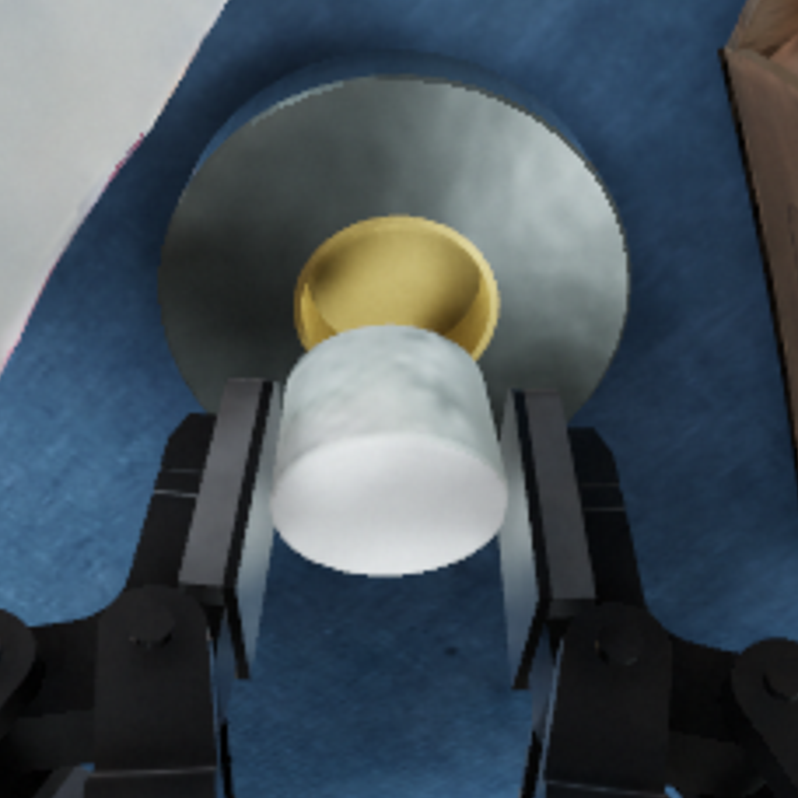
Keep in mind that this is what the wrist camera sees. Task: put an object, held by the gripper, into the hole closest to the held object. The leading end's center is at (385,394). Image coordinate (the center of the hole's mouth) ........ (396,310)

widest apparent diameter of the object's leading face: 199 px
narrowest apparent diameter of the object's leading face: 133 px
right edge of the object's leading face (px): (484,388)
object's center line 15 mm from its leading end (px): (388,469)
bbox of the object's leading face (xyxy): [285, 322, 483, 456]
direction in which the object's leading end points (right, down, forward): [-0.01, -0.57, 0.82]
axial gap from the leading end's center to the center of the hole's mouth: 0.0271 m
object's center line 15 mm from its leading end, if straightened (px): (386,453)
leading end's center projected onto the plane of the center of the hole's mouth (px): (382,310)
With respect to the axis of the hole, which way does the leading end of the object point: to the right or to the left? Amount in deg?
0°
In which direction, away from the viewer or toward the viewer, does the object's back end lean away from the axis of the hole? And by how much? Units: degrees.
away, 13°
